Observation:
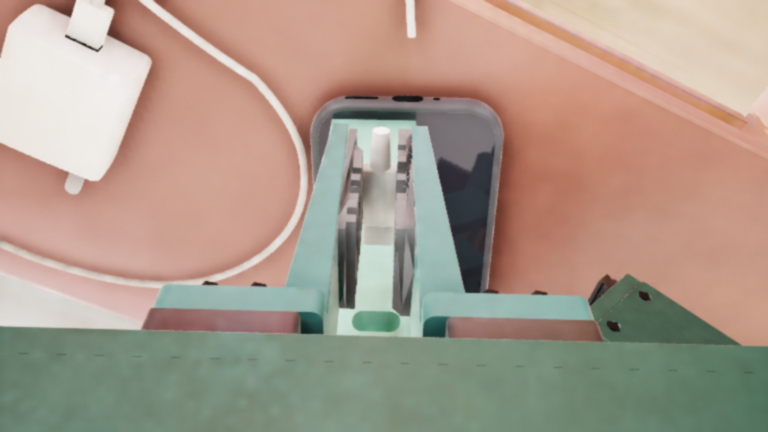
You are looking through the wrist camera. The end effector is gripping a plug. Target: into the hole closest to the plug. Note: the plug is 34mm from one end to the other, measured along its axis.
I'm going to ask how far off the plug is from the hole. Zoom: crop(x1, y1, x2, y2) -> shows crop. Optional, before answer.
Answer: crop(270, 110, 570, 410)
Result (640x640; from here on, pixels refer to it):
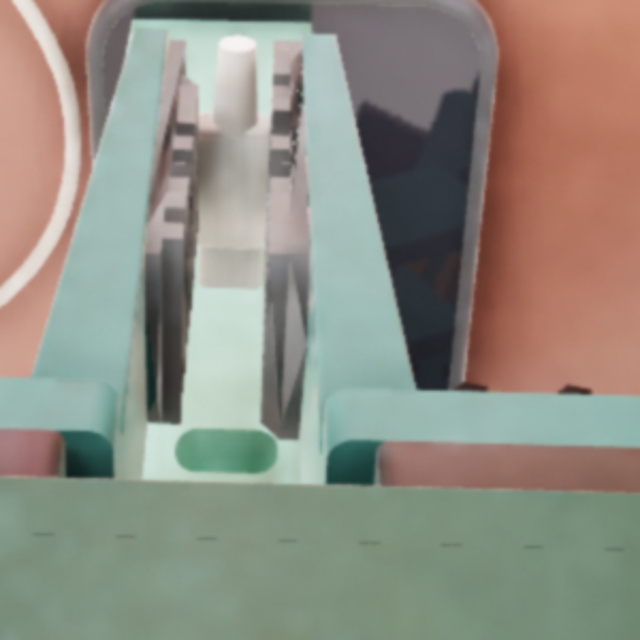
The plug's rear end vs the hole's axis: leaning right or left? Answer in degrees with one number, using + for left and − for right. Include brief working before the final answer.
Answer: Leading end at [230, 284]
30 mm back along its center line: [236, 76]
If it were straight, that would be at [230, 82]
The difference has a component of 5.7 px right
At about 8.42 px/mm, that's 5.7 / 8.42 = 0.7 mm
Its rear end leans asin(0.7 / 30) = 1° that way, so its leading end points left
So: -1
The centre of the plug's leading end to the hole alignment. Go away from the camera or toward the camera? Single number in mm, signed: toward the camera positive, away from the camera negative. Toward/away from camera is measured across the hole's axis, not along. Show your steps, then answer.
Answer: Leading end at [230, 284], hole at [226, 450]
Gap along the axis ≈ 21.1 mm
Pushed straight in, it lands at [229, 407]
Its miss has a component of 43.1 px away from the camera
Scale that way ≈ 5.05 px/mm
Offset = 43.1 / 5.05 = 8.5 mm
So: 8.5
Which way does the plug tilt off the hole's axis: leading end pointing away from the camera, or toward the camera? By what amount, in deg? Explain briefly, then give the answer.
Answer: If it were straight, the plug would be seen about 53° from end-on
It's seen about 56° from end-on
Its rear end leans 56 - 53 = 3° away from the camera, so its leading end points toward the camera
So: Toward, 3°
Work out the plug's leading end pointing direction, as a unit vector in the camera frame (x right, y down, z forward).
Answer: [-0.03, 0.85, 0.53]
